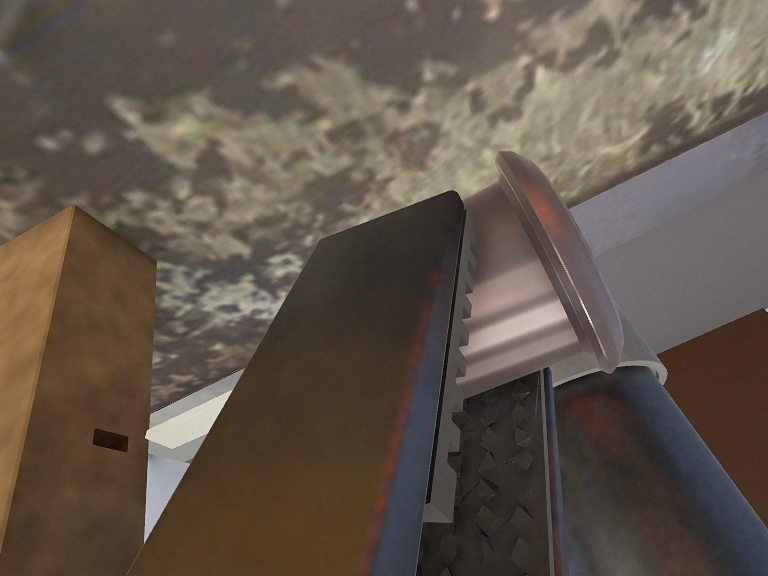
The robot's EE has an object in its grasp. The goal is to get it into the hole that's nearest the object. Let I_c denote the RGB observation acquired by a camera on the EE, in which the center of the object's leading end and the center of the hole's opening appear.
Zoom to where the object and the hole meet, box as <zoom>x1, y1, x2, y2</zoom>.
<zoom>30, 340, 230, 540</zoom>
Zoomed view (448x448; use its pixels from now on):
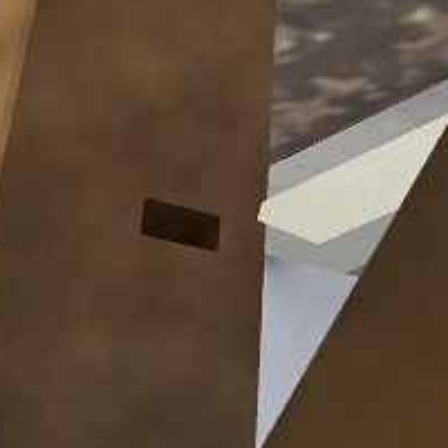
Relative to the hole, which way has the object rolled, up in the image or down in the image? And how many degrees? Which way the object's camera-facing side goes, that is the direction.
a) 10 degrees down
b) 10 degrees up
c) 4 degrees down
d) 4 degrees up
b
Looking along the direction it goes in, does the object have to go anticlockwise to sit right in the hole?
Yes
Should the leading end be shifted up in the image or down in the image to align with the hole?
up
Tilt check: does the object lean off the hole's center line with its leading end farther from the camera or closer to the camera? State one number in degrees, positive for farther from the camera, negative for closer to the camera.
9
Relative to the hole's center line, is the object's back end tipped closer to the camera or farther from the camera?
closer
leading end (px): x=290, y=223
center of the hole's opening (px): x=182, y=225
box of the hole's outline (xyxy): [140, 196, 220, 252]
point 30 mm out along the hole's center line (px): x=436, y=107
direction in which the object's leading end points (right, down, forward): [-0.86, 0.43, 0.29]
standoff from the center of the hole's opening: 11.3 mm
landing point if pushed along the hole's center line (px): x=196, y=266
